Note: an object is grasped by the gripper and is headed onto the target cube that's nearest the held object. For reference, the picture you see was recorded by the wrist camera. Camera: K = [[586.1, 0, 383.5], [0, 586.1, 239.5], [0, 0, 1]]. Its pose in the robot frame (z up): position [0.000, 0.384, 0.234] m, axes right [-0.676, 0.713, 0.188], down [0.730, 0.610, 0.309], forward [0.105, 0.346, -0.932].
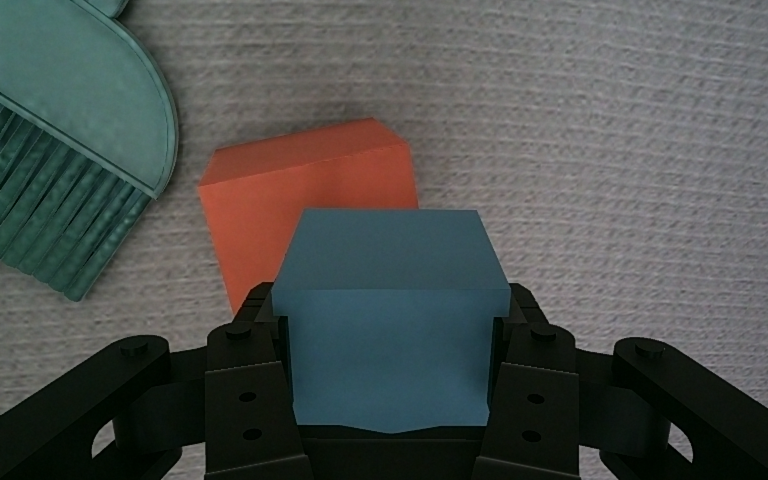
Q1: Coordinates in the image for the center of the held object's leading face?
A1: (389, 287)

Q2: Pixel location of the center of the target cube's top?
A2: (326, 262)

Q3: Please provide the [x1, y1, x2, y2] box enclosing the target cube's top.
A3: [195, 142, 438, 373]

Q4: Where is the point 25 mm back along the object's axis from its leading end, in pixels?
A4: (389, 329)

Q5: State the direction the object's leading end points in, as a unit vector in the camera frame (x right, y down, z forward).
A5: [0.01, -0.38, 0.93]

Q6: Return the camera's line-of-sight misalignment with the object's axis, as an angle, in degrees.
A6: 27°

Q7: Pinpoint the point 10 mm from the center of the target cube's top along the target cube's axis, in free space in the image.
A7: (329, 272)

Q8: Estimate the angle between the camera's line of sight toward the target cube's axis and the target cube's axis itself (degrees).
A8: 21°

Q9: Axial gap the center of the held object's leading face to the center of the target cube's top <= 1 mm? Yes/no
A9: No

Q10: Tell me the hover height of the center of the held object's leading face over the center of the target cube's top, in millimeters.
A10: 27.2 mm

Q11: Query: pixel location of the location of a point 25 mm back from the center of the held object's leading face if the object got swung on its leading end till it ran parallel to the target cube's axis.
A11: (408, 323)

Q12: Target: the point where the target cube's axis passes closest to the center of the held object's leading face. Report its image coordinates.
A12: (335, 293)

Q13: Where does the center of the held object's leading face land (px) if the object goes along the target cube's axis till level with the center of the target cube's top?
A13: (374, 256)

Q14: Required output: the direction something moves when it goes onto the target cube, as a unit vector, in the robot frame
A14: [0.00, 0.00, -1.00]

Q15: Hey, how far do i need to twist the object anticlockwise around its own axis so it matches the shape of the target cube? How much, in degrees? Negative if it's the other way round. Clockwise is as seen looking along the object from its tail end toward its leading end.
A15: 9

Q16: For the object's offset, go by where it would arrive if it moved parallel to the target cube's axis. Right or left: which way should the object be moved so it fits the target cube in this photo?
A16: left

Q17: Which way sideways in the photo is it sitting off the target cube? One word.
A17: right
